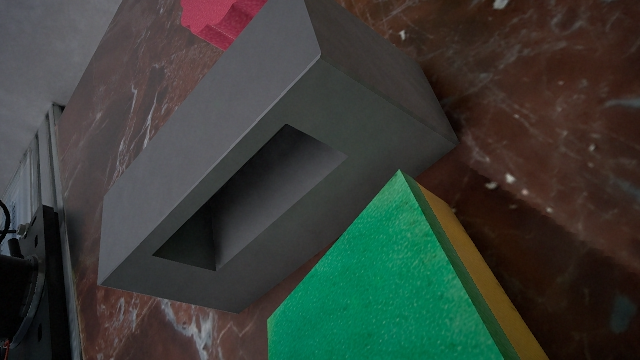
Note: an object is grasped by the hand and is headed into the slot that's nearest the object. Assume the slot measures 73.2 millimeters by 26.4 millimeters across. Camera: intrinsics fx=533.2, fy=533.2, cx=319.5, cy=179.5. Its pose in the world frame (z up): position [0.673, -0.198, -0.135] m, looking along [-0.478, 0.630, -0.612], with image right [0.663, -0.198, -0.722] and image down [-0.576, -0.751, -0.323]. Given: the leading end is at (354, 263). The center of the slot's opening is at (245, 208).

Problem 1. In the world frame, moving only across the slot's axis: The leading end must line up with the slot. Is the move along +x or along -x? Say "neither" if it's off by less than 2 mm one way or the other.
-x

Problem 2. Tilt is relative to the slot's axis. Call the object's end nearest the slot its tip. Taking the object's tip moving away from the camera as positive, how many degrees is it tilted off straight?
22°

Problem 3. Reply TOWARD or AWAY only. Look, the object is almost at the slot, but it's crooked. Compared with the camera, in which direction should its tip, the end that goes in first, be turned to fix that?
TOWARD

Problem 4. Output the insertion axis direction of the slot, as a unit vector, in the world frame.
[0.00, 1.00, 0.00]

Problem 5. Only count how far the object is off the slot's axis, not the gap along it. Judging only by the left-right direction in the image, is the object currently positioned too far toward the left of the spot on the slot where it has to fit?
No

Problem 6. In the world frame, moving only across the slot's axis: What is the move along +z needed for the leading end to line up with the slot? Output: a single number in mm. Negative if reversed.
31

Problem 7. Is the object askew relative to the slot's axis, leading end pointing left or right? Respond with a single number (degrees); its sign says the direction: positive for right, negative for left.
1

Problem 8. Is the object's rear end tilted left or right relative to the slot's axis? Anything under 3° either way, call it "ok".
ok

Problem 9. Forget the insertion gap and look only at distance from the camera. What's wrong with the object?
Too far from the camera.

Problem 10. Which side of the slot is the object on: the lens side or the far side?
the far side

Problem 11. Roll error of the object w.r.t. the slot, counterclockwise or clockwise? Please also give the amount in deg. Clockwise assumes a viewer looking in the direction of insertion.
1° counterclockwise

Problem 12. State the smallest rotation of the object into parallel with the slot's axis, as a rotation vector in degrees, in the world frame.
[18, 0, -14]

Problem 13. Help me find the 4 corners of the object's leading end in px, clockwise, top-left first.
(398, 168), (448, 202), (316, 343), (267, 319)

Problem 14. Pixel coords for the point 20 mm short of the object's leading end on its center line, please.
(366, 303)

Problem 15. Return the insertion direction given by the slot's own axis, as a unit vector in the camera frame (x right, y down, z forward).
[-0.20, -0.75, 0.63]

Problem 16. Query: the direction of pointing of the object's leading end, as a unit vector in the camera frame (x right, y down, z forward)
[-0.12, -0.46, 0.88]

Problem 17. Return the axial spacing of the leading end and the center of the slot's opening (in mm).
21

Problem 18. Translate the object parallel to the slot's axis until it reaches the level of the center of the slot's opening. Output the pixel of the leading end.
(339, 211)
